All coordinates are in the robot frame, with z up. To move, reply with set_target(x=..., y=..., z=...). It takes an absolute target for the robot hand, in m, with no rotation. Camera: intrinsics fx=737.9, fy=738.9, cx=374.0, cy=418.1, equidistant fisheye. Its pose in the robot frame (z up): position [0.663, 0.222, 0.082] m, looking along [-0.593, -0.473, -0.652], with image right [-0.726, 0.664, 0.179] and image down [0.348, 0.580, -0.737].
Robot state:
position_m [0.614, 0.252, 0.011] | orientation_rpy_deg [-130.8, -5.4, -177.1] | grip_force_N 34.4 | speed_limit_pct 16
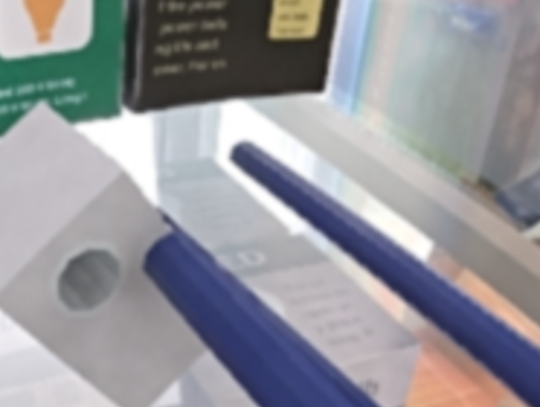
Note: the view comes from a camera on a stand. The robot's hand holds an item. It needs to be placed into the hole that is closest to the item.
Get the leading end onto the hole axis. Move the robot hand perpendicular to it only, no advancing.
set_target(x=0.625, y=0.252, z=0.009)
